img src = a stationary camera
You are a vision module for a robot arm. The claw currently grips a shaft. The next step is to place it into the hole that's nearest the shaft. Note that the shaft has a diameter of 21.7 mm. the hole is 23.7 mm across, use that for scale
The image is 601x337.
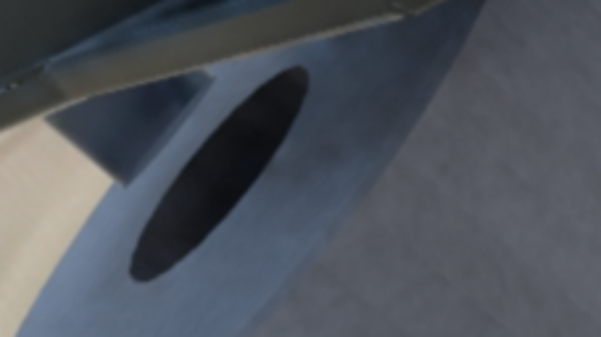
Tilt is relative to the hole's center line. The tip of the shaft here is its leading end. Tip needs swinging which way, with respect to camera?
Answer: Away from the camera.

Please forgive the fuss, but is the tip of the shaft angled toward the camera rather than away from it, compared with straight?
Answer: Yes

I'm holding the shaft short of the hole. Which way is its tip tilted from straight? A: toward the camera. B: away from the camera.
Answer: A

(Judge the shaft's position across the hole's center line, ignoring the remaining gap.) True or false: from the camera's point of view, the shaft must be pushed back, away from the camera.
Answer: False

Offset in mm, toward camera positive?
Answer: -5.1 mm

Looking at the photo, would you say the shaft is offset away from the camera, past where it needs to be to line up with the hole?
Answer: Yes
